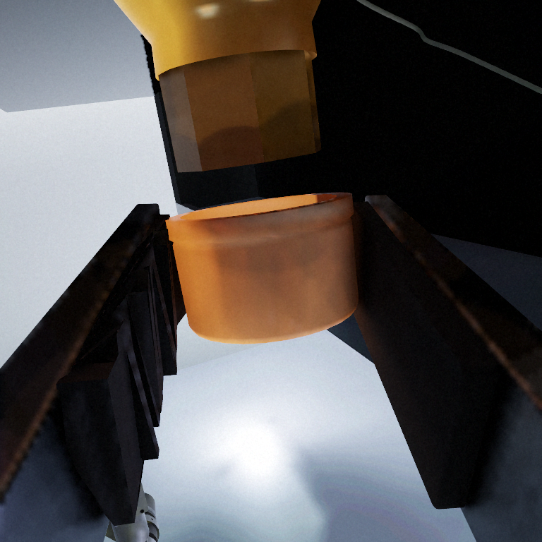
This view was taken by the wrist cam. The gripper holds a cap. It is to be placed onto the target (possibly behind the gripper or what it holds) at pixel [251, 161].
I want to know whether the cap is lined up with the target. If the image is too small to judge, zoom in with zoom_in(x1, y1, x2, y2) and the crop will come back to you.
zoom_in(170, 90, 470, 390)
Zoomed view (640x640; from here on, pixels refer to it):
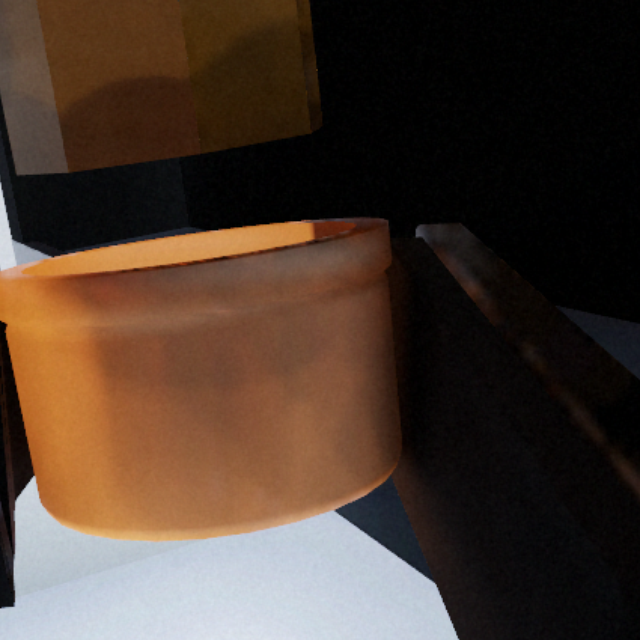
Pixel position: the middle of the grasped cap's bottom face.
(188, 246)
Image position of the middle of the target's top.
(172, 151)
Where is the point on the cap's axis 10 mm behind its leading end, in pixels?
(206, 370)
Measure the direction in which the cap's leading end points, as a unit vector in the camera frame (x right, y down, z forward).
[-0.14, -0.97, -0.22]
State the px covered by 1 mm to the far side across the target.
0.6
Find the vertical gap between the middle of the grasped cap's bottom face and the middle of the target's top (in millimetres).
7.0 mm
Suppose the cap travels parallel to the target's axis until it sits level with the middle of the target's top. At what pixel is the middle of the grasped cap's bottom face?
(174, 155)
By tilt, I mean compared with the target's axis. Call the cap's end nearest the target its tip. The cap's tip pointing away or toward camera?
away
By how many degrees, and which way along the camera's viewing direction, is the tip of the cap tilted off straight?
4.3° away from the camera
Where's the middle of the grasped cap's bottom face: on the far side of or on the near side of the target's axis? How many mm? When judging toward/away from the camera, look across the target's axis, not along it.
Unclear from this view: somewhere between 13.0 mm to the near side and 2.0 mm to the near side. I'd look again from closer, or from another side.
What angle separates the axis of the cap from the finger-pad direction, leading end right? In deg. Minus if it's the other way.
-5.9
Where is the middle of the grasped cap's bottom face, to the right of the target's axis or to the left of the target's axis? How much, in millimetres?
right, 0.1 mm
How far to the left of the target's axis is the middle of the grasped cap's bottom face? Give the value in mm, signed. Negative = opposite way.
-0.1
